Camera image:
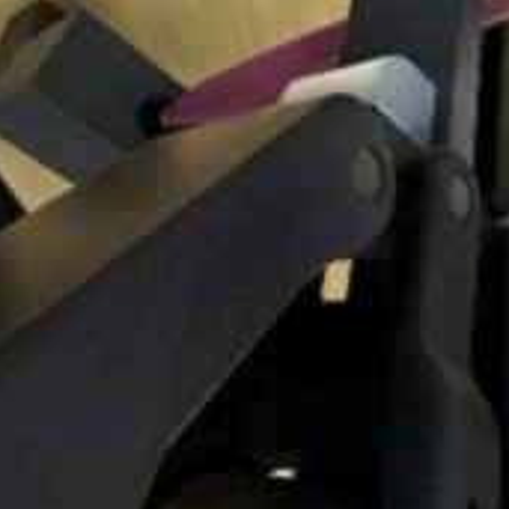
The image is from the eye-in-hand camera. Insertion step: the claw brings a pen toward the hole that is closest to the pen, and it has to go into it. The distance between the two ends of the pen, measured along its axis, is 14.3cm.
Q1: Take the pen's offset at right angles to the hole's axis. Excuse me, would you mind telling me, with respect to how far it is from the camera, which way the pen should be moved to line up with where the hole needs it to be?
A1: Farther from the camera

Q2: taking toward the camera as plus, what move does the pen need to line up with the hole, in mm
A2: -8.2 mm

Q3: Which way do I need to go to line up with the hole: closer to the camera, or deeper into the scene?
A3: Deeper into the scene.

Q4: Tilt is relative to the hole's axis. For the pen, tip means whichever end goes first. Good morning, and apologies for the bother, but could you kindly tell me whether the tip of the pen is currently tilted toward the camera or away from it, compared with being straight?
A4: Toward

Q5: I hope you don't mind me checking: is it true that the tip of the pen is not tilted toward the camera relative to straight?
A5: No
